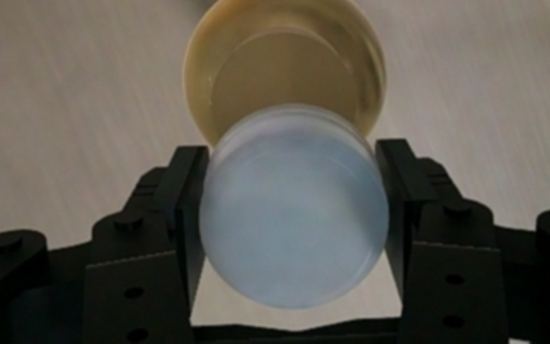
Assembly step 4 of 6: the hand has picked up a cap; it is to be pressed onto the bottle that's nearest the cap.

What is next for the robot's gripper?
Tilt the cap's back end 5° toward the top of the picture, pivoting on its leading end. Move the cap 2.2 mm left and 18.4 mm toward the top of the picture. Then push it straight on.
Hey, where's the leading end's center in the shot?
[293, 187]
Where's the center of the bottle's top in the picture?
[283, 105]
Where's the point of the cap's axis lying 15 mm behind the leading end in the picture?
[294, 215]
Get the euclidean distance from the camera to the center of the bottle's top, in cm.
16.0 cm
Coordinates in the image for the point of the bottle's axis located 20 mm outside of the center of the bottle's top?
[282, 122]
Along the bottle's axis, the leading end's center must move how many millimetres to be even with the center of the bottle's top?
Hard to tell from nearly end-on: about 0 to 9 mm. A side view would help.
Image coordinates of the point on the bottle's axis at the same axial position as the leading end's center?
[283, 110]
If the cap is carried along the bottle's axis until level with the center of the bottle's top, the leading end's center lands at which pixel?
[293, 179]
